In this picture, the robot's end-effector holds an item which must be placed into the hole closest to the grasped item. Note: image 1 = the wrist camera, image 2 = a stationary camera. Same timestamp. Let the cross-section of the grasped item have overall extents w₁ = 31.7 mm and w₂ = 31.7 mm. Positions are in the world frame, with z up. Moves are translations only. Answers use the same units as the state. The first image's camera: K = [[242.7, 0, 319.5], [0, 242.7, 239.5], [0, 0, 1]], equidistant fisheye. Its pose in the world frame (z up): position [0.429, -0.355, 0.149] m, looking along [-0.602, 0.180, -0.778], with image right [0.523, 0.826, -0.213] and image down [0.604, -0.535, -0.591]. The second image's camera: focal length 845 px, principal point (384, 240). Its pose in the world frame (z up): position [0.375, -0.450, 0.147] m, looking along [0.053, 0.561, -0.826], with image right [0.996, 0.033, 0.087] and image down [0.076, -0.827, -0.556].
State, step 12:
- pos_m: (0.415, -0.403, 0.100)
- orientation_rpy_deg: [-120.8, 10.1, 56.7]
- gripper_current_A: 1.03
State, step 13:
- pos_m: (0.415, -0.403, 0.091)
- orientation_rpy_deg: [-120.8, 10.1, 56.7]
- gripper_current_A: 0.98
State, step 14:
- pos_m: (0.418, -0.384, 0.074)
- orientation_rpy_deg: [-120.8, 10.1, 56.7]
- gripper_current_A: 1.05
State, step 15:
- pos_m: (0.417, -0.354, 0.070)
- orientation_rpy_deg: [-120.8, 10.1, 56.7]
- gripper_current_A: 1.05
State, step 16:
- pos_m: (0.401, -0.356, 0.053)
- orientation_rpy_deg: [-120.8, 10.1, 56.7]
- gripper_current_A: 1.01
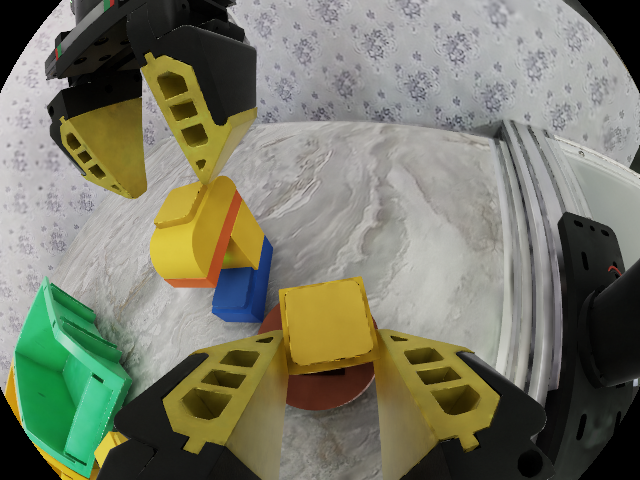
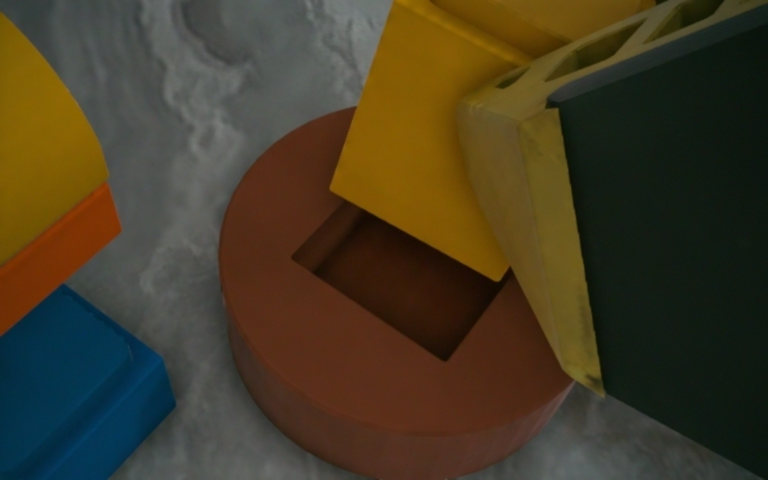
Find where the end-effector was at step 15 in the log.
(0.417, -0.354, 0.070)
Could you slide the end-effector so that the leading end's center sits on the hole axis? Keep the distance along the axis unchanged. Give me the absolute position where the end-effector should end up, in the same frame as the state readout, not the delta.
(0.397, -0.365, 0.053)
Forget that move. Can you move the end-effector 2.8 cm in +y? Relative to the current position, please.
(0.000, 0.028, 0.000)
